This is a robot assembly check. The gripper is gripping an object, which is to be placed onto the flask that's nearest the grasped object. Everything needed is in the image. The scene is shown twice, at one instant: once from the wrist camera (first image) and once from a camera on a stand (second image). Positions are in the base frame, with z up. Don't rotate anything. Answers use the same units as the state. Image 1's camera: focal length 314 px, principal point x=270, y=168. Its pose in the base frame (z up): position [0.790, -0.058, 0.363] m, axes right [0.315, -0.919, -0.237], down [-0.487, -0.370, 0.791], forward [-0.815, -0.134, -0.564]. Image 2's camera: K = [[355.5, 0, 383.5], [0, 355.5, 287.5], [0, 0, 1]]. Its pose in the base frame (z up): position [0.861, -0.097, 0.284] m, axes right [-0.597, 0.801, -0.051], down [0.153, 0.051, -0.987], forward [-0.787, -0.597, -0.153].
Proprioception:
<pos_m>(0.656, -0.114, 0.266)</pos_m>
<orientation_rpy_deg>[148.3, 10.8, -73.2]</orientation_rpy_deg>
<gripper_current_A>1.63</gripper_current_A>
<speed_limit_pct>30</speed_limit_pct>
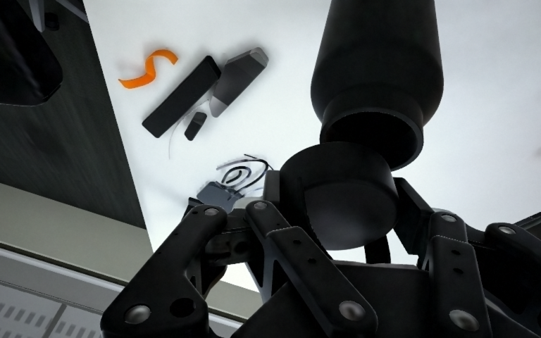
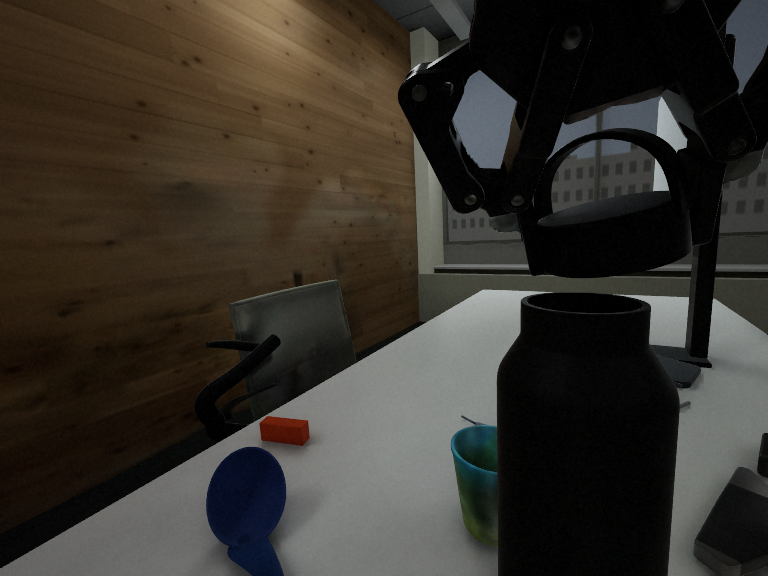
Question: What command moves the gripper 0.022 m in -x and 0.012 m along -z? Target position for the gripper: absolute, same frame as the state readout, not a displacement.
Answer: (0.634, -0.114, 0.254)
